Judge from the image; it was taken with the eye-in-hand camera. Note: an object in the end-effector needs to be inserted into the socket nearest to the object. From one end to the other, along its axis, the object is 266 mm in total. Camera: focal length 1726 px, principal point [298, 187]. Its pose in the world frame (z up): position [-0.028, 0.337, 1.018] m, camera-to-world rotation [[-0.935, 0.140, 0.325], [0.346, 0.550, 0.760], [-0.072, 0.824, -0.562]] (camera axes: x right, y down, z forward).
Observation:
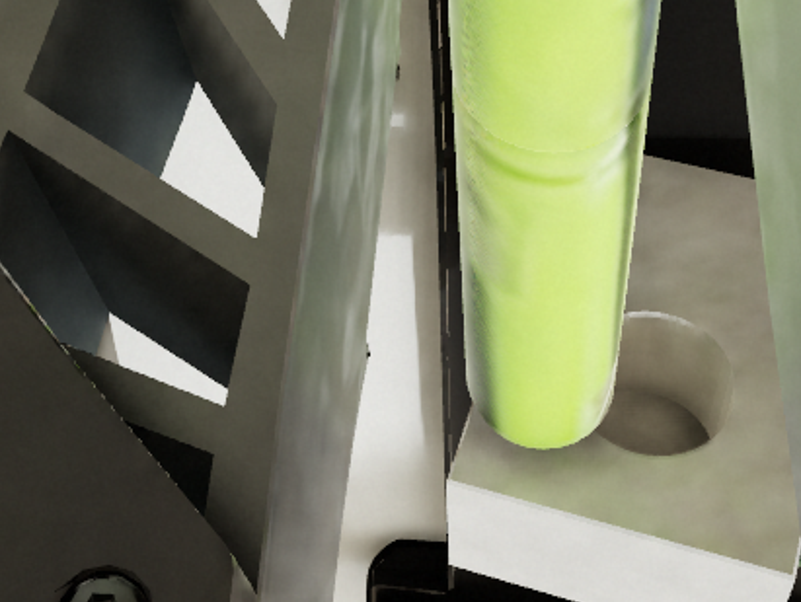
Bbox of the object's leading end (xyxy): [470, 323, 613, 452]
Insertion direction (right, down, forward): [0.09, 0.57, 0.82]
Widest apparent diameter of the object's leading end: 143 px
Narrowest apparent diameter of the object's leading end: 127 px
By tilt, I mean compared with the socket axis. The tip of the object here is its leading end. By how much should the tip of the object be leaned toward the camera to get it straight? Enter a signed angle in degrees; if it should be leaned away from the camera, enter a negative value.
2.9°
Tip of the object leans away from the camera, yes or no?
Yes
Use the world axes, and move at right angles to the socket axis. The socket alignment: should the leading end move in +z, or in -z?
-z
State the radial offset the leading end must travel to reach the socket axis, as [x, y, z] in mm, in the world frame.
[-14.0, 3.8, -2.8]
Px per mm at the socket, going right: 7.7
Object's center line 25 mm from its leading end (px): [545, 296]
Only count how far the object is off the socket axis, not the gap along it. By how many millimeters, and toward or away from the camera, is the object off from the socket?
5 mm toward the camera.
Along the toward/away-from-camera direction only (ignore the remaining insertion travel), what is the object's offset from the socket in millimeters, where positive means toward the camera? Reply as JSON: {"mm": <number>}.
{"mm": 5}
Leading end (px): [541, 386]
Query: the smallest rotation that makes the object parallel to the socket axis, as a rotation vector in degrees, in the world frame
[3, -1, -1]
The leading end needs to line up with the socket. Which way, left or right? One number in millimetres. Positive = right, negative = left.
14
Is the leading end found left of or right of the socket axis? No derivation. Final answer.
Left
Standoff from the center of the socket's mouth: 3 mm
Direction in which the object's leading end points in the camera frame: [0.10, 0.53, 0.84]
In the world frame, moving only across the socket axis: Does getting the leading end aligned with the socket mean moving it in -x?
Yes
